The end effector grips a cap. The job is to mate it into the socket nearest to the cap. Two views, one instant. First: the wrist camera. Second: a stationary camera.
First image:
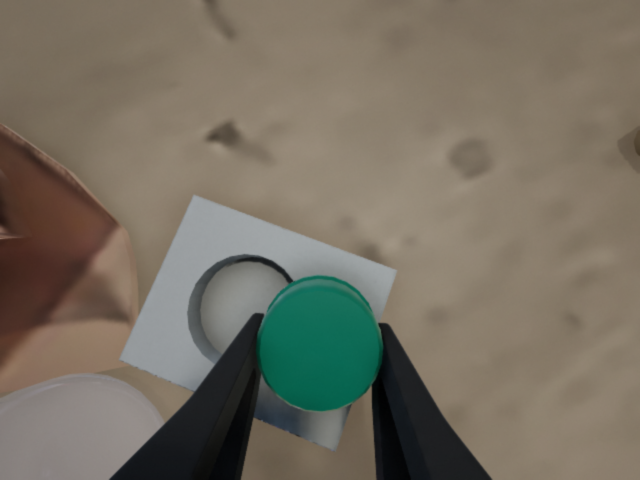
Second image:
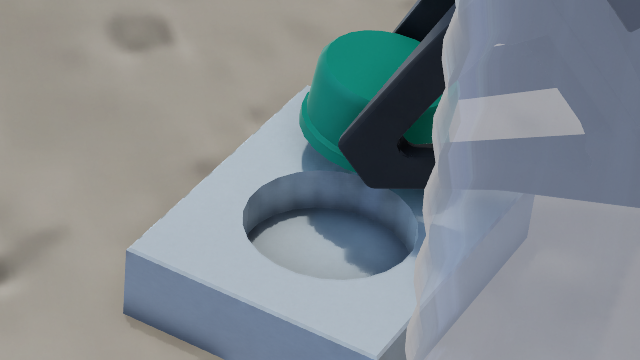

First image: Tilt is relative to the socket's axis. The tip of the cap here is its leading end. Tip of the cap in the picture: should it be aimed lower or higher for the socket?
lower
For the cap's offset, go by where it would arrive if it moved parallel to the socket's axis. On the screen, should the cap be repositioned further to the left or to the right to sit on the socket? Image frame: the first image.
It should be repositioned further to the left.
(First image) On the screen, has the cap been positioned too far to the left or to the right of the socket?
It has been positioned too far to the right.
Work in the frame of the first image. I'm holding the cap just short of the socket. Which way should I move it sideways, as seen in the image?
Left.
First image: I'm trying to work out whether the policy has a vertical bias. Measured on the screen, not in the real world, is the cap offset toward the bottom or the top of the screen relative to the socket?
Bottom
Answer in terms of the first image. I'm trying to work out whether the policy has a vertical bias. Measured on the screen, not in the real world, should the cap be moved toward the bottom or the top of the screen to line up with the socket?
Top
